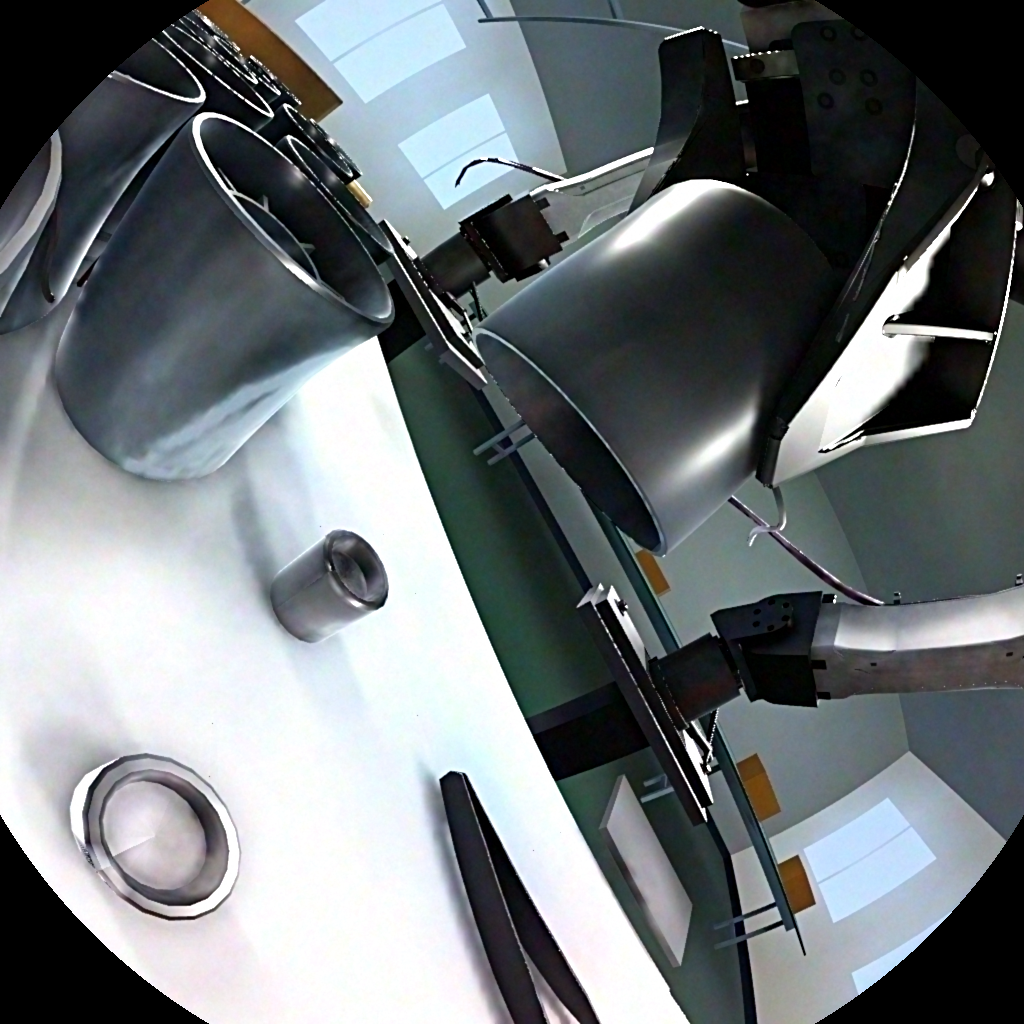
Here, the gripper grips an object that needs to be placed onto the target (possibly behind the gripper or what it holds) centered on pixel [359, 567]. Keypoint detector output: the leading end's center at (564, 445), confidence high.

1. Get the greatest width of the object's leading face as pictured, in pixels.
298

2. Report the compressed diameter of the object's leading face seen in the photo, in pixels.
51

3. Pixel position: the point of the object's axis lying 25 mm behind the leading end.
(662, 365)

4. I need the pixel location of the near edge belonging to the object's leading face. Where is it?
(592, 423)

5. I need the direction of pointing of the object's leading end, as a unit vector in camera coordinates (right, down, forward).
[-0.76, 0.64, 0.05]

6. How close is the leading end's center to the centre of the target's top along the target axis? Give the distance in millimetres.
45 mm

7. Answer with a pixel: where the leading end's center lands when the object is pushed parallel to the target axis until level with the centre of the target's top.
(378, 561)

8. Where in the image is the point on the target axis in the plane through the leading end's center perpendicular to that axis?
(559, 440)

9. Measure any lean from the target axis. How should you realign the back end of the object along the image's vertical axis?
Tilt it down

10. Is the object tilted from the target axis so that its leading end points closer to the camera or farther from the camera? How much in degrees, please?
11° closer

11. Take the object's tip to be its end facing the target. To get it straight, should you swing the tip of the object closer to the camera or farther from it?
farther

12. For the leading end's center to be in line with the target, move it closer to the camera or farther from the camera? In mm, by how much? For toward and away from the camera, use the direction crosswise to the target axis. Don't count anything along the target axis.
7 mm closer

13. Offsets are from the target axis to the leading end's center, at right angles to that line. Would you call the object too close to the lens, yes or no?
No

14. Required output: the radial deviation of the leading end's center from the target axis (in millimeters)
7
